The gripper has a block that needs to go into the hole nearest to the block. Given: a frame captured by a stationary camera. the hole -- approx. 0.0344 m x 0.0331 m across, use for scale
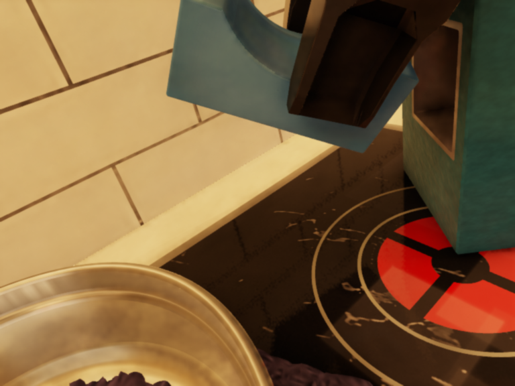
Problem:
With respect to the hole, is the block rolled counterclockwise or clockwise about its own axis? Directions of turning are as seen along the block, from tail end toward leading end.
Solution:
Clockwise
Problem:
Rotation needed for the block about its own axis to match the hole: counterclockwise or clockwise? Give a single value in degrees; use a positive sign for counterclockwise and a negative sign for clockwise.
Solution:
18
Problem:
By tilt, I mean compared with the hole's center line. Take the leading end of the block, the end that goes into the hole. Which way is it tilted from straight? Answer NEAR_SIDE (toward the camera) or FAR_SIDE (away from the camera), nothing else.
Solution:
FAR_SIDE
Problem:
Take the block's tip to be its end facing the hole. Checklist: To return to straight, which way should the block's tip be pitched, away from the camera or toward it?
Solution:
The tip should be pitched 18° toward the camera.
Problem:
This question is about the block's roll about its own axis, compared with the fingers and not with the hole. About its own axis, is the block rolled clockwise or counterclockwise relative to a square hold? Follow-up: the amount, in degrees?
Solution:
12° clockwise
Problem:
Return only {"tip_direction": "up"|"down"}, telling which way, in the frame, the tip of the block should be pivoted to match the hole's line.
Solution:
{"tip_direction": "up"}
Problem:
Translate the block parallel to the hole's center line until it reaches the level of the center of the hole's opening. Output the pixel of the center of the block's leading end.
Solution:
[431, 81]
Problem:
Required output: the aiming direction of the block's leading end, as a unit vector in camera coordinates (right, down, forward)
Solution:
[0.95, 0.24, 0.21]
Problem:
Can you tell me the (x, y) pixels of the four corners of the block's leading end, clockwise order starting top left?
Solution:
[396, 29], [420, 80], [363, 154], [351, 100]
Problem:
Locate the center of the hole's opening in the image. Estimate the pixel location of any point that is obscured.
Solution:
[431, 80]
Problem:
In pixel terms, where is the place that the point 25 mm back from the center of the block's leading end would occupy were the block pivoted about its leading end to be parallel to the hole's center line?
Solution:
[300, 108]
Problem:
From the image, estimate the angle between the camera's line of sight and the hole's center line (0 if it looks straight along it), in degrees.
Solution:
72
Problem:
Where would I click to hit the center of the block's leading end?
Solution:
[379, 92]
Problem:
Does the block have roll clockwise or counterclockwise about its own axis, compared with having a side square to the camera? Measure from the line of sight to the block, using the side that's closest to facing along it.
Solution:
Clockwise
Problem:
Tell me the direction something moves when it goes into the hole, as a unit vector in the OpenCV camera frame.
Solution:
[0.97, -0.16, -0.17]
